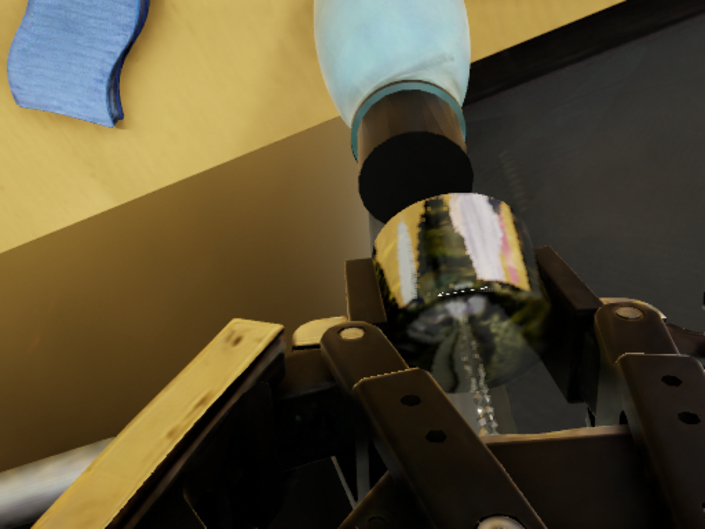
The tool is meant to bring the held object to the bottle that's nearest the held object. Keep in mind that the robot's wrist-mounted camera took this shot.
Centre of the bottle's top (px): (415, 183)
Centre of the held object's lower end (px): (449, 251)
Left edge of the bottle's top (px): (359, 195)
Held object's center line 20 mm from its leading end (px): (462, 313)
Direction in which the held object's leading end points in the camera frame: [-0.04, -0.72, 0.69]
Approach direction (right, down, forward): [-0.01, -0.61, 0.79]
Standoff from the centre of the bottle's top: 35.2 mm
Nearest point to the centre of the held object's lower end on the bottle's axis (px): (428, 256)
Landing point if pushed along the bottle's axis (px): (434, 179)

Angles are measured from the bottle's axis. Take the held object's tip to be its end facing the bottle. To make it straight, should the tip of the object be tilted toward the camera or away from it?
The tip should be tilted 9° away from the camera.
